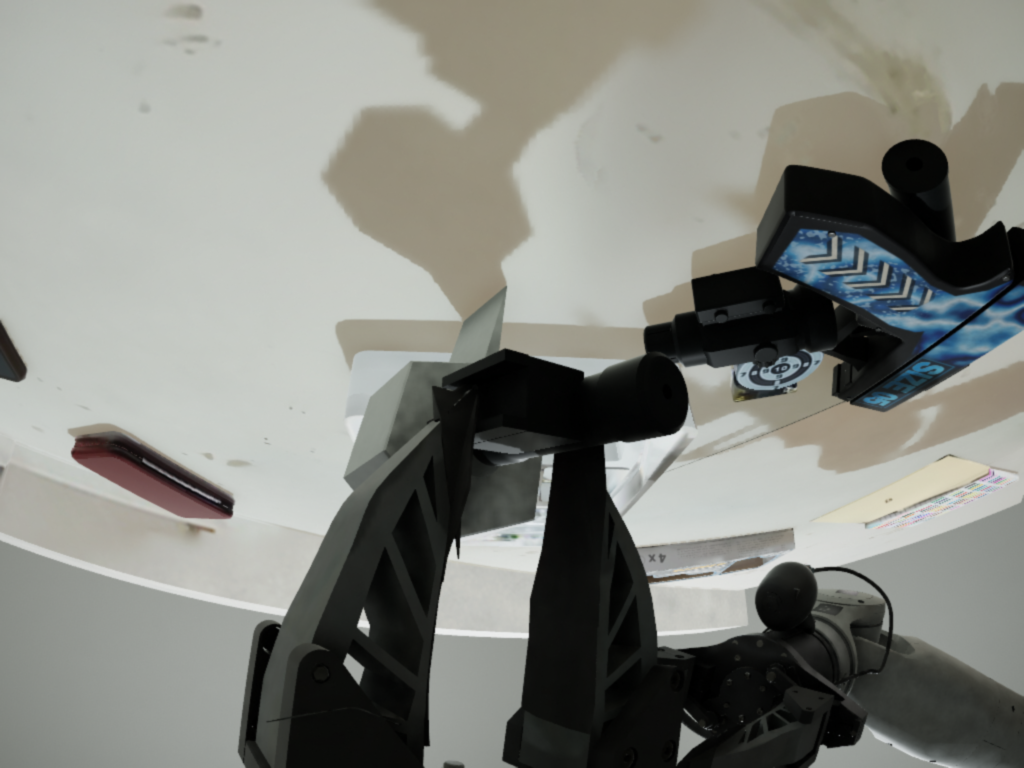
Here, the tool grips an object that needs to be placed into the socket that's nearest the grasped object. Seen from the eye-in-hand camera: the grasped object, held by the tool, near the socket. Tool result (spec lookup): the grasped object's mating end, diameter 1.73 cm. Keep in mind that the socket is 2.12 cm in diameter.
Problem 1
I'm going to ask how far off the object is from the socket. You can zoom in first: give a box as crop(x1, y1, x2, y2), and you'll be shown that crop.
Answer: crop(420, 250, 670, 500)
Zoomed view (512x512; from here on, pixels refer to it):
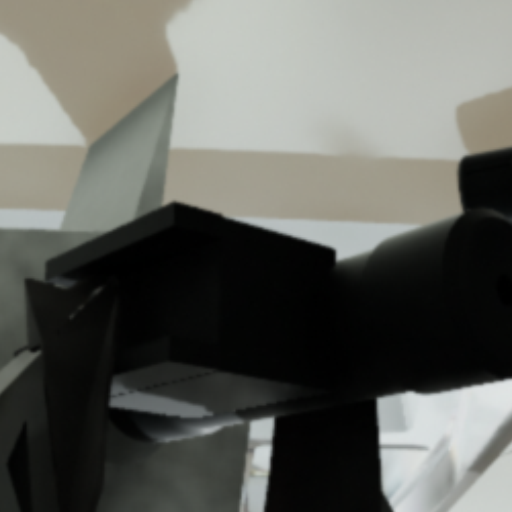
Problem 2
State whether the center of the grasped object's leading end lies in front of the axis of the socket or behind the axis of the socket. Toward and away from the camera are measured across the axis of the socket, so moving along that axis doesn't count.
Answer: Behind
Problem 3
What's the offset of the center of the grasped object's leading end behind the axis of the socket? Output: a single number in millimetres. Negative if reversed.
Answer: +2
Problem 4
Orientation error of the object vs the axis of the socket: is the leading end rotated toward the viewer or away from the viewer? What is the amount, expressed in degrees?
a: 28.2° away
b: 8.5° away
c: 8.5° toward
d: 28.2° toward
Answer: b
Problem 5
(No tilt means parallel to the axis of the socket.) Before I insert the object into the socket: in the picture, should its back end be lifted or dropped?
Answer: Lifted
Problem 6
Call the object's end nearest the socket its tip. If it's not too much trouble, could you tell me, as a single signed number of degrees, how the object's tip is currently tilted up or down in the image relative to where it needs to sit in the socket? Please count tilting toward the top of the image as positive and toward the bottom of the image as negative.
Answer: +8.4°
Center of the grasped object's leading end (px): (144, 382)
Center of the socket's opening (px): (111, 394)
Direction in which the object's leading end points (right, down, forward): [-0.59, 0.22, 0.78]
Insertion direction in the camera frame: [-0.62, 0.39, 0.68]
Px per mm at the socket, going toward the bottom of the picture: 6.9
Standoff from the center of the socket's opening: 4 mm
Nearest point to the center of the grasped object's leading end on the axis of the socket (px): (130, 384)
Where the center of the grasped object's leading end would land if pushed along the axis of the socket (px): (125, 392)
